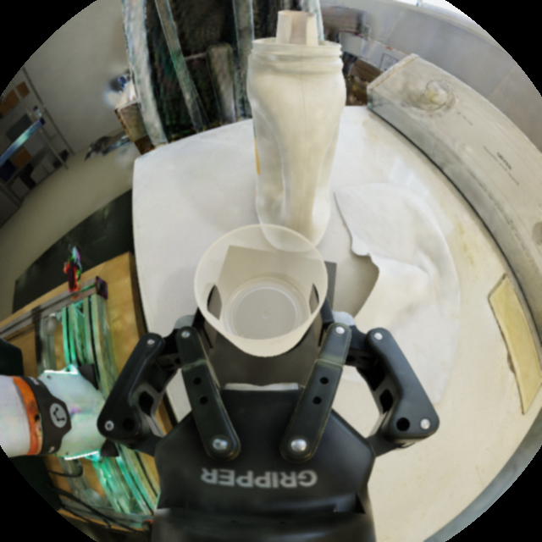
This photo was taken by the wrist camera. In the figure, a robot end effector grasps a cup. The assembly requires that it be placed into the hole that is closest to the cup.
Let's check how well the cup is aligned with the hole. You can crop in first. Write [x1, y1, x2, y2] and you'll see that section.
[170, 230, 340, 400]
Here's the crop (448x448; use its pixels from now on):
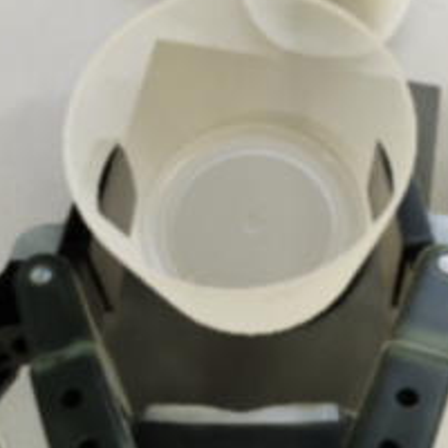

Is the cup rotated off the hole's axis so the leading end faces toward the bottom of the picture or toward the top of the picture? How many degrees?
6° down

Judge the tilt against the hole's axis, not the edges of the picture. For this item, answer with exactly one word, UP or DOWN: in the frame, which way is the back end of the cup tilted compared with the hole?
UP

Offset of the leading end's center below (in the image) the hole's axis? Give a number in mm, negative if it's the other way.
4.2

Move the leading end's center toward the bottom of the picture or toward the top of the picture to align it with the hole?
up

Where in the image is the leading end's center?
(252, 226)

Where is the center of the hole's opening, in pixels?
(265, 216)

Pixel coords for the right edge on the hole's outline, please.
(379, 214)

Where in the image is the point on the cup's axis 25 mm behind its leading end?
(247, 191)

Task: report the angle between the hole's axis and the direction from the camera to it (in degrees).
14

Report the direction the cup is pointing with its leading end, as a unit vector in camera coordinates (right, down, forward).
[0.03, 0.51, 0.86]

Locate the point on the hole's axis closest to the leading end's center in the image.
(264, 211)

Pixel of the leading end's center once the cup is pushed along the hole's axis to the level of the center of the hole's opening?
(253, 230)
